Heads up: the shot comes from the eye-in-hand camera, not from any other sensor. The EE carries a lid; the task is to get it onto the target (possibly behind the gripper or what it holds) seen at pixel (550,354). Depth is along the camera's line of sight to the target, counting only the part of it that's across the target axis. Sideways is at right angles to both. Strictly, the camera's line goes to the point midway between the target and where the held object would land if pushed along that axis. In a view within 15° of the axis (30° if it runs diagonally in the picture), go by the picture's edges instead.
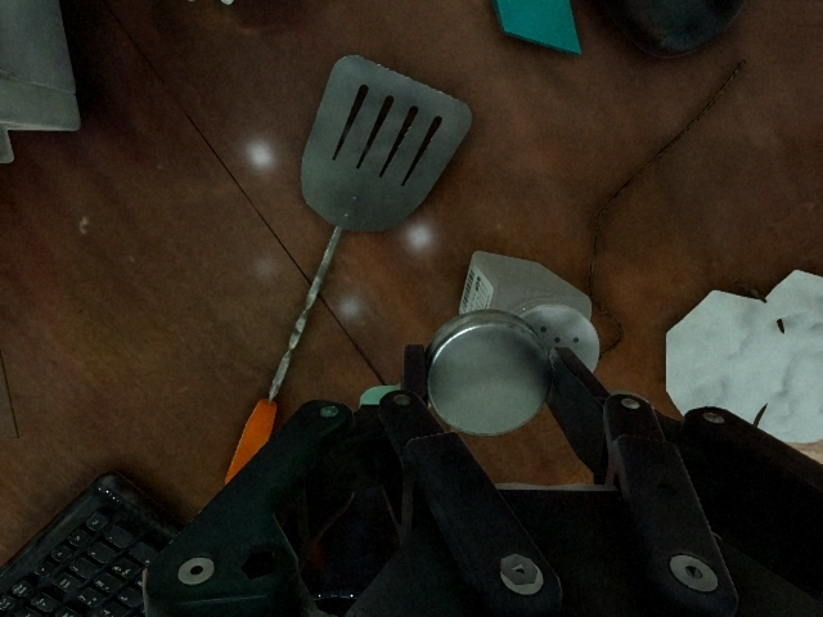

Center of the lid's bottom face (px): (484,367)
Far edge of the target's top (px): (571,394)
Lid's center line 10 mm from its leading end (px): (488,380)
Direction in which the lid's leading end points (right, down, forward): [-0.01, -0.31, 0.95]
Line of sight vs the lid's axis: 27°
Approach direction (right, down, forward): [0.00, -0.29, 0.96]
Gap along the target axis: 14.6 mm
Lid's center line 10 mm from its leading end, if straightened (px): (488,379)
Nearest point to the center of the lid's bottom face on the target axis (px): (562,370)
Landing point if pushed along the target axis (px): (478,352)
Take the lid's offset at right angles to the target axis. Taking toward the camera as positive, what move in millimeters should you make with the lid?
-15.4 mm
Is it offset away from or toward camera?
Toward
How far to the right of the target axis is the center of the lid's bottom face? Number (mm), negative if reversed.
-23.5
